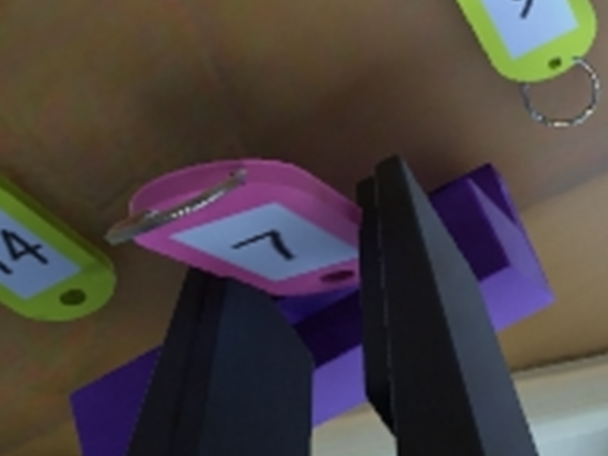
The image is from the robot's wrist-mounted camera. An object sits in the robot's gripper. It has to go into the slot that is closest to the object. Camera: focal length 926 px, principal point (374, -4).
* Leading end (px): (352, 275)

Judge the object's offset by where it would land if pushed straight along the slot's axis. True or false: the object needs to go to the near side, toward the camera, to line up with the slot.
False
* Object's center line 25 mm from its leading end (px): (278, 237)
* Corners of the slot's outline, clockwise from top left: (268, 306), (391, 239), (402, 265), (278, 332)

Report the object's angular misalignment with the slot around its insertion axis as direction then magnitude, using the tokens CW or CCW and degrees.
CW 12

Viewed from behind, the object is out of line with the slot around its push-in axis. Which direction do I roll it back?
Counterclockwise
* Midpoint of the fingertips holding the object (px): (334, 271)
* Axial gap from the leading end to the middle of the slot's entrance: 0.65 cm
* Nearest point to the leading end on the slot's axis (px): (319, 280)
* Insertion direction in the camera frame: [0.32, 0.40, 0.86]
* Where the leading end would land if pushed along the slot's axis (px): (366, 281)
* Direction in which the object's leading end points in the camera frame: [0.36, 0.44, 0.82]
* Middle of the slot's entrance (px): (334, 286)

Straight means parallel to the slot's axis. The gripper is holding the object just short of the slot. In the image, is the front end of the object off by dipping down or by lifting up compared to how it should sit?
down

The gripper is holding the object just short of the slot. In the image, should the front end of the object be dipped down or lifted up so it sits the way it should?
up

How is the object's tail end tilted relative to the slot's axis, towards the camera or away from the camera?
Away

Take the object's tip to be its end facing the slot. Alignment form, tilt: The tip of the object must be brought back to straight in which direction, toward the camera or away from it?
The tip must be brought back 3° away from the camera.
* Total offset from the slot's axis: 0.53 cm
